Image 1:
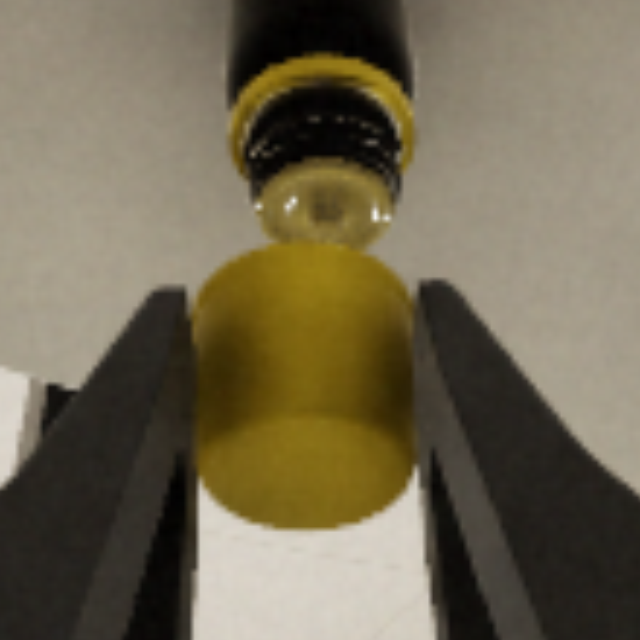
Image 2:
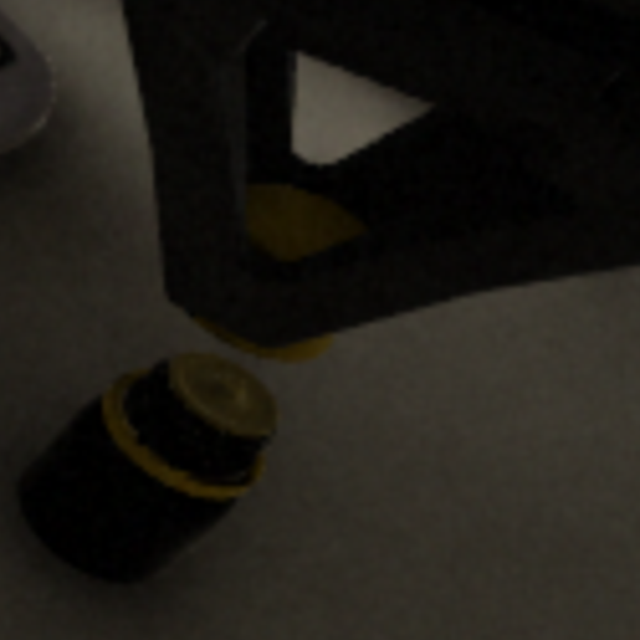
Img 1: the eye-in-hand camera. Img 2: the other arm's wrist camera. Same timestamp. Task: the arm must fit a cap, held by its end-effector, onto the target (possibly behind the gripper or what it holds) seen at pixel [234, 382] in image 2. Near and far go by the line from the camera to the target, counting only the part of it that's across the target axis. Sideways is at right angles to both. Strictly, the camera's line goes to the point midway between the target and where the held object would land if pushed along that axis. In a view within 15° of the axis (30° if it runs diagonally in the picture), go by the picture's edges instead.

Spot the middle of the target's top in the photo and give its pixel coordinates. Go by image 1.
(326, 232)
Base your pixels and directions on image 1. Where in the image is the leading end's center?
(303, 320)
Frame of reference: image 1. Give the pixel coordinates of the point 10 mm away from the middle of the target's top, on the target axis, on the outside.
(329, 298)
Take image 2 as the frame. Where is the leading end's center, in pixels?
(246, 303)
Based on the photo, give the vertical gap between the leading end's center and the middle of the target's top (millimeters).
18.7 mm
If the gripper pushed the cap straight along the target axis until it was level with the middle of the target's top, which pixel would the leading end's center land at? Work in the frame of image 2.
(184, 366)
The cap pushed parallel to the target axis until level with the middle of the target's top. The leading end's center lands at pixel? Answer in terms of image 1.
(301, 190)
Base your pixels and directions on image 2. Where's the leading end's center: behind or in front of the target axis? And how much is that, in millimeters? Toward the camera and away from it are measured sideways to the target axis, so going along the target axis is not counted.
In front, 3.9 mm
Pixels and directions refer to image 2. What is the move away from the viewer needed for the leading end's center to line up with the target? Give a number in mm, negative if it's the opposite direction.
3.9
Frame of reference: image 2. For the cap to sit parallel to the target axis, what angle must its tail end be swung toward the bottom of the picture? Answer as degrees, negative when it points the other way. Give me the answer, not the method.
3
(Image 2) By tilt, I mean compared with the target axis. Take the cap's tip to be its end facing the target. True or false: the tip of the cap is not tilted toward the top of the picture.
True
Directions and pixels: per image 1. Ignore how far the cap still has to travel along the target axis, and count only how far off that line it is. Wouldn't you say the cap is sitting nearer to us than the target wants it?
Yes
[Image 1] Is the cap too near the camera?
Yes
